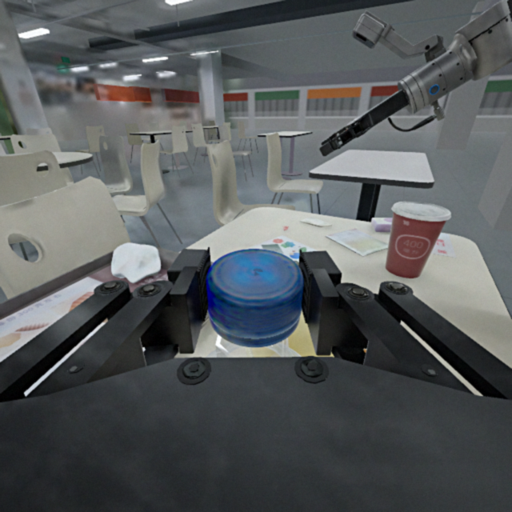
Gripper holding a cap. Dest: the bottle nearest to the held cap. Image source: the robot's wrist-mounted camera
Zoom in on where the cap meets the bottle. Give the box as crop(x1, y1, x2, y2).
crop(180, 260, 330, 410)
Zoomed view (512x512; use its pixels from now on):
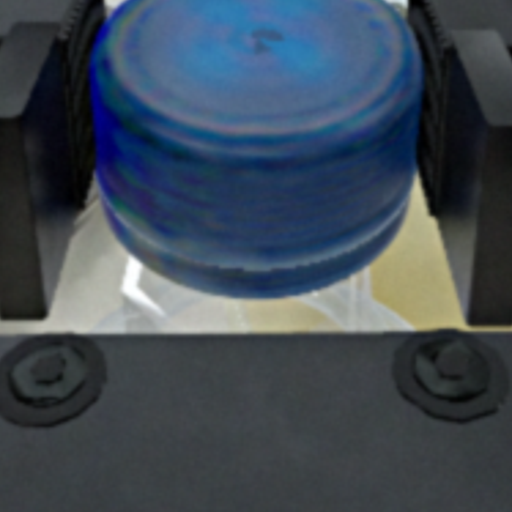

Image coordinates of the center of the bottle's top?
(249, 257)

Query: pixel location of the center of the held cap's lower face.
(255, 176)

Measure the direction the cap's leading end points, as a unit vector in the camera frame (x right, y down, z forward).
[-0.02, 0.85, 0.53]

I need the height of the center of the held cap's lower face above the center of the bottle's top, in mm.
8 mm

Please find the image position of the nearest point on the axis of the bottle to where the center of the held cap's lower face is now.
(249, 200)

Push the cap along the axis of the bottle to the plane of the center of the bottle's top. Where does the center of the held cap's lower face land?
(255, 231)

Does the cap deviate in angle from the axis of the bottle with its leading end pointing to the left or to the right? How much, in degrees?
Left, 1°

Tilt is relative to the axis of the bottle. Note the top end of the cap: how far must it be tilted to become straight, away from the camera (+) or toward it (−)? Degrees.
4°

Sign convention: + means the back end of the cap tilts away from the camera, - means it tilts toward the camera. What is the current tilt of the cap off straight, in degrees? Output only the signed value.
-4

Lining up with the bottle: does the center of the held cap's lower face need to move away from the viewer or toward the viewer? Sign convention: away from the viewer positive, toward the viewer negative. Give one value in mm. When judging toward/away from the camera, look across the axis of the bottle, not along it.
-4

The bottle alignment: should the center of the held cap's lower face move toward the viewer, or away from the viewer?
Toward
